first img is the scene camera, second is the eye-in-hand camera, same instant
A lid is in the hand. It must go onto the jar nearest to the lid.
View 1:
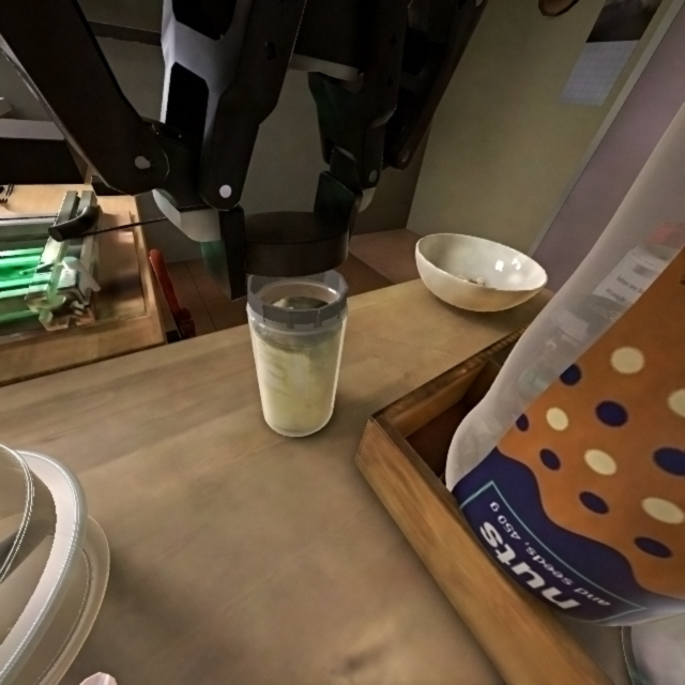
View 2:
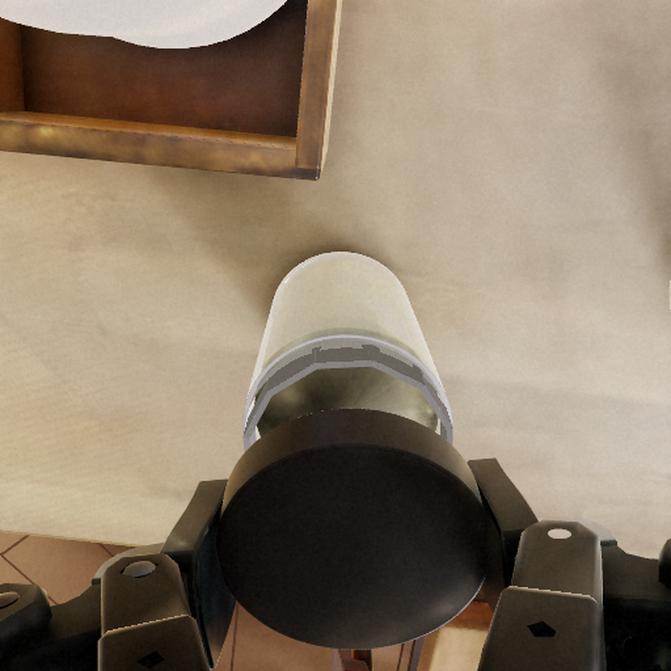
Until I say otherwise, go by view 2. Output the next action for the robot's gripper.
Swing the lid's back end 5° nearer to the camera, pivoting on its leading end. Shift the lid 7 mm nearer to the camera. Then slide it straight on.
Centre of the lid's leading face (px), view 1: (289, 254)
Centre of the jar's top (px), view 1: (298, 282)
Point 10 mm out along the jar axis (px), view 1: (298, 262)
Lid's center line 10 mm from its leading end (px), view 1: (287, 231)
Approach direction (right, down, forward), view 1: [-0.10, 0.75, 0.66]
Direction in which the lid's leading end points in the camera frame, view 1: [-0.03, 0.79, 0.62]
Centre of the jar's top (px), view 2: (348, 457)
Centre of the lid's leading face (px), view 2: (351, 512)
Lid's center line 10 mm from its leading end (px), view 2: (353, 547)
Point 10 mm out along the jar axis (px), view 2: (348, 482)
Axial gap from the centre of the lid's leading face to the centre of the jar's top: 11 mm
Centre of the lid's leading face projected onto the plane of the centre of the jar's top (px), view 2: (351, 483)
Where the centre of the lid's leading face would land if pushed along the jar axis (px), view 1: (290, 276)

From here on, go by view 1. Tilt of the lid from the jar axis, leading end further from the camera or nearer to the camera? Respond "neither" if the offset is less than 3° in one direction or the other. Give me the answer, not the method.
Nearer
